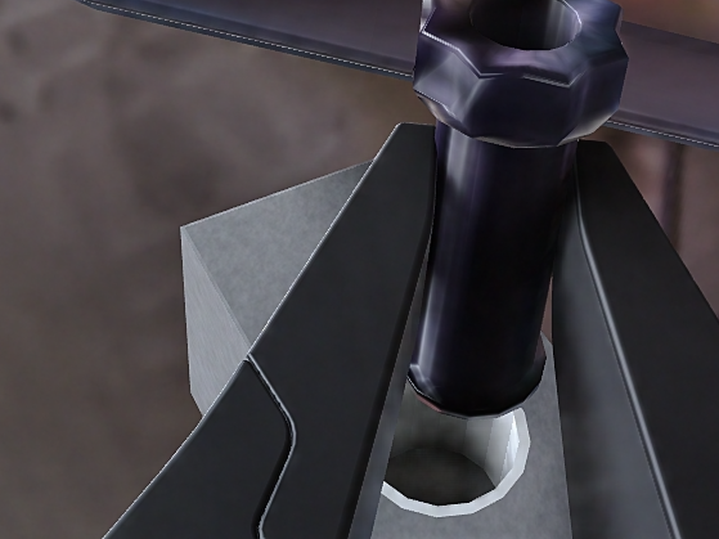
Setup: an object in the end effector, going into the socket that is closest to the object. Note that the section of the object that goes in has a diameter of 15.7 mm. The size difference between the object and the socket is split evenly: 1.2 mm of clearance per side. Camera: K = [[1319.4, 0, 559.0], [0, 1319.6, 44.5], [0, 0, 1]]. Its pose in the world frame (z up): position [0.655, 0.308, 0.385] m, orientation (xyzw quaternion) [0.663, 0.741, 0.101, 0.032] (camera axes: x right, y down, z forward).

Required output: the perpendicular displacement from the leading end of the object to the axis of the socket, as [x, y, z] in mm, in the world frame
[-1.3, -1.6, -2.3]

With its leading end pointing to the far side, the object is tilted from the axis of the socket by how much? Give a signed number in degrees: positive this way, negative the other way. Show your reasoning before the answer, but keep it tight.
Leading end at (471, 363)
30 mm back along its center line: (504, 153)
If it were straight, that would be at (504, 175)
The difference has a component of 23.1 px to the far side
At about 7.61 px/mm, that's 23.1 / 7.61 = 3.0 mm
Its rear end leans asin(3.0 / 30) = 6° that way, so its leading end points to the near side
=> -6

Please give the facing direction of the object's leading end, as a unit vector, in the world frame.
[0.91, 0.00, -0.41]

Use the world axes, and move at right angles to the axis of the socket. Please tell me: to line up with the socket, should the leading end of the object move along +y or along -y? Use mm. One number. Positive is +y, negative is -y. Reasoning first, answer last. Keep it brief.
Move right ≈ -1.9 mm, along [0.05, 1.00, 0.09]
Move to the far side ≈ 2.4 mm, along [-0.50, 0.10, -0.86]
y: -1.9 × 1.0 + 2.4 × 0.1 = -1.7 mm
=> -1.7

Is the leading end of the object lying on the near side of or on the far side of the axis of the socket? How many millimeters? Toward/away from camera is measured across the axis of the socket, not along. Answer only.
near side, 2.4 mm

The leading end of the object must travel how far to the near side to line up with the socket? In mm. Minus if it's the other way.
-2.4

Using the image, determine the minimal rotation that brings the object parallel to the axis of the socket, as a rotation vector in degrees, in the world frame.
[0, 6, 0]

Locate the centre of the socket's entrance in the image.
(442, 435)

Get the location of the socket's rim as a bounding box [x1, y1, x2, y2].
[365, 370, 519, 506]

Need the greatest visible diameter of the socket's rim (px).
154 px

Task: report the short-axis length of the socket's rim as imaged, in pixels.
134 px

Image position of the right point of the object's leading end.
(543, 374)

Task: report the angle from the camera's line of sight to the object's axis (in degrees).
41°

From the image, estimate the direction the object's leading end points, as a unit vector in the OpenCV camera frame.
[-0.14, 0.81, 0.57]

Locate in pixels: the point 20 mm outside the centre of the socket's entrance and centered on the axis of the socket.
(459, 334)

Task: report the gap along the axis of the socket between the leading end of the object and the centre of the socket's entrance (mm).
18.4 mm

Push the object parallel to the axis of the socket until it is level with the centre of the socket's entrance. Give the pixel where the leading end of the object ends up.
(455, 455)
